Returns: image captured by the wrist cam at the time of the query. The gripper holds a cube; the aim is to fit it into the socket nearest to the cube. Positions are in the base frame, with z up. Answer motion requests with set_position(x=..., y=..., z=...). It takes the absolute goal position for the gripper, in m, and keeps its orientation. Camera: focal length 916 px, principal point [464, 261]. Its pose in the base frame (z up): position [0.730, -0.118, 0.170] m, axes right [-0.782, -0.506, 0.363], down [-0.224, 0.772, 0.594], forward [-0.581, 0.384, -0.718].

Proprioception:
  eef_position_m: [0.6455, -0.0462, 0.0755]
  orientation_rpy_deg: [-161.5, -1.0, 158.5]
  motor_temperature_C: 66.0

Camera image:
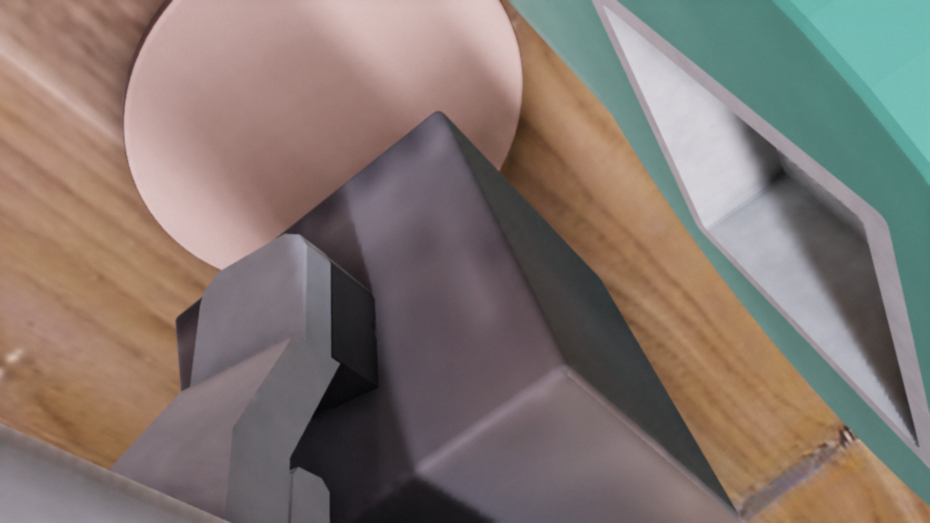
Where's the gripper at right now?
[0.6455, -0.0462, 0.0755]

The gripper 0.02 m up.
set_position(x=0.6455, y=-0.0462, z=0.0955)

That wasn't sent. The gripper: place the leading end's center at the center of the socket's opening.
set_position(x=0.6283, y=-0.0683, z=0.0764)

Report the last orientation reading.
[-161.5, -1.0, 158.5]
